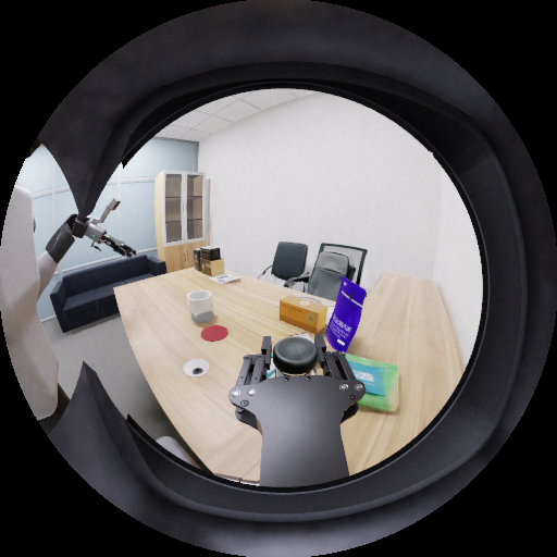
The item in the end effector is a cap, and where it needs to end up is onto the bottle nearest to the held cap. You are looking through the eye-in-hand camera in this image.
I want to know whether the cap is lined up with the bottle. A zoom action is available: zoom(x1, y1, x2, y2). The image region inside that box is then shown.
zoom(230, 310, 340, 420)
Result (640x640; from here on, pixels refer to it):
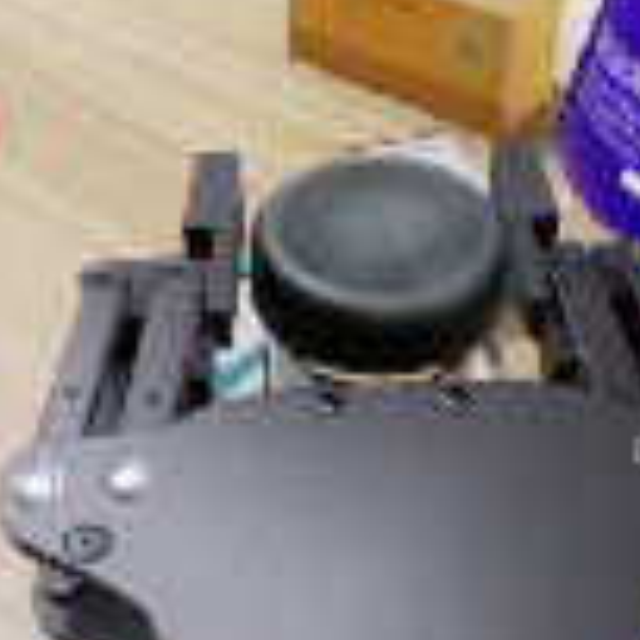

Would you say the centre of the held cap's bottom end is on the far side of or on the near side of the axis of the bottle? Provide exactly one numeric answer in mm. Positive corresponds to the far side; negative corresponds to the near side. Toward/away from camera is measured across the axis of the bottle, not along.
-1.5

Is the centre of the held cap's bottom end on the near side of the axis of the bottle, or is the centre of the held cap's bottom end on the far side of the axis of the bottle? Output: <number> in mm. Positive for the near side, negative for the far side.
1.5
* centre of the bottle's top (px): (376, 315)
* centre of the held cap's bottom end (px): (377, 284)
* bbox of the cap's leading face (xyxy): [247, 203, 506, 379]
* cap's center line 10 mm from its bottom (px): (381, 237)
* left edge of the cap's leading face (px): (248, 273)
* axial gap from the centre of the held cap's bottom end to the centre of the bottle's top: 8.5 mm
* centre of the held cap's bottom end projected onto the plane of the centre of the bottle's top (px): (374, 321)
